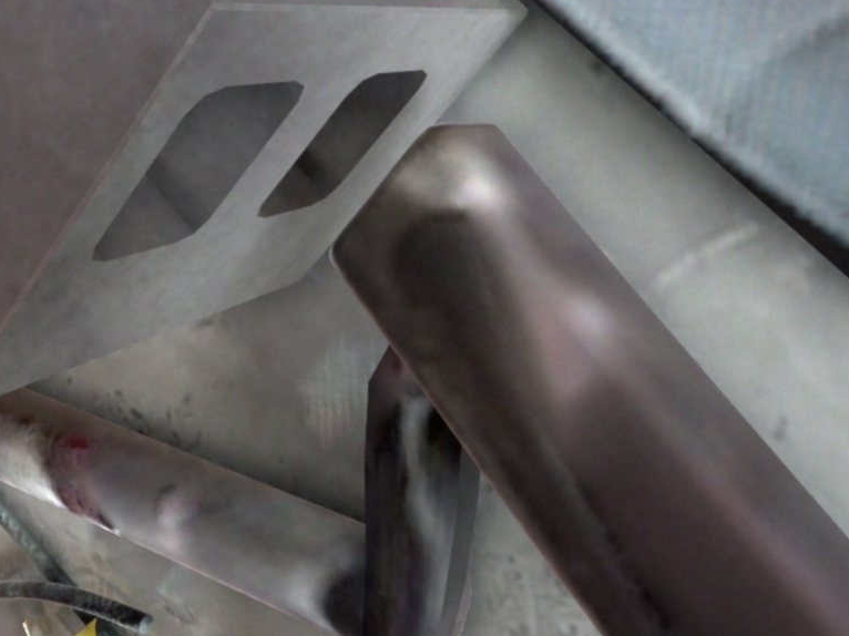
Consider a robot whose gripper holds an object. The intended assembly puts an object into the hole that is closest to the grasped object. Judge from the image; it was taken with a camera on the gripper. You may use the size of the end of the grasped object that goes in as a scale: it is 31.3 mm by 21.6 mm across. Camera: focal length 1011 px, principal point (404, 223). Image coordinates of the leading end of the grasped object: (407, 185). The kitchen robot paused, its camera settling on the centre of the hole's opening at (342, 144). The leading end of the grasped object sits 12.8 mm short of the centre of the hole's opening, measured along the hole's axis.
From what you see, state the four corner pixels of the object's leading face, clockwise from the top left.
(426, 116), (499, 117), (392, 242), (315, 254)
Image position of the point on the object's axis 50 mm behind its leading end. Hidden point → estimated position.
(617, 442)
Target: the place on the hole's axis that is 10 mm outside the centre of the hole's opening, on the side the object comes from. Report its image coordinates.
(381, 189)
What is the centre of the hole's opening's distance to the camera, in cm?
16.4 cm
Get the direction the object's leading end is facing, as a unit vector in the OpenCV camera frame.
[-0.59, -0.74, 0.34]
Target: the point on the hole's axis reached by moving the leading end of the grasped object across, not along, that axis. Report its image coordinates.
(393, 202)
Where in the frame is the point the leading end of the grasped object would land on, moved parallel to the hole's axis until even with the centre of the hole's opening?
(356, 127)
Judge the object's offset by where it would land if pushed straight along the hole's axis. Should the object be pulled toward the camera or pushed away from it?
pushed
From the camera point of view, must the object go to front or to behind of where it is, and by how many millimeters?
To behind, 2 mm
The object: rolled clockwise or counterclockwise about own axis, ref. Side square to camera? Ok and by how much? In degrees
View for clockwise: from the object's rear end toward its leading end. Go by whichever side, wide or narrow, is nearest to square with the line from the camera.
Counterclockwise, 28 deg
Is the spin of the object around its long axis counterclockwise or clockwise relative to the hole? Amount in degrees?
0 deg
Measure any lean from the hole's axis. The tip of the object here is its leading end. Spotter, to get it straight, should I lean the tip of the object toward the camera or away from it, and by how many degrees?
Toward the camera, 7°
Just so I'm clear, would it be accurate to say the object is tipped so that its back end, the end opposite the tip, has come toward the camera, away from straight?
Yes
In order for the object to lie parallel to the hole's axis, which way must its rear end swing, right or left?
Right
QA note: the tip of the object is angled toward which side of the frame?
Right
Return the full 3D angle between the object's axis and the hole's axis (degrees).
8 deg
